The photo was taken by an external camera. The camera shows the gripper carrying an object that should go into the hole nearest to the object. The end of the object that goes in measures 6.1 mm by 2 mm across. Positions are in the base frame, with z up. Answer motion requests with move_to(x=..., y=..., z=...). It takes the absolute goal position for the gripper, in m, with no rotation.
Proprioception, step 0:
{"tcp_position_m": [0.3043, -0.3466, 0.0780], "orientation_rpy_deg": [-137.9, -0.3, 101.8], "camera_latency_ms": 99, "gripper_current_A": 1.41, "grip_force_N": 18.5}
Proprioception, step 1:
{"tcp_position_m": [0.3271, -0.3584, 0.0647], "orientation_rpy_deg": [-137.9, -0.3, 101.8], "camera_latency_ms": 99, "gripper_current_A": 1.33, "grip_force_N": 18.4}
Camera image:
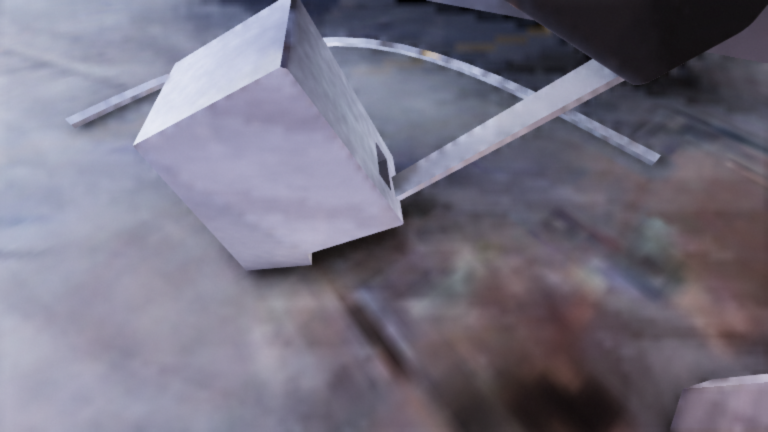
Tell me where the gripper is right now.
[0.3271, -0.3584, 0.0647]

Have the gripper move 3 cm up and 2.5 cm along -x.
move_to(x=0.3021, y=-0.3584, z=0.0947)
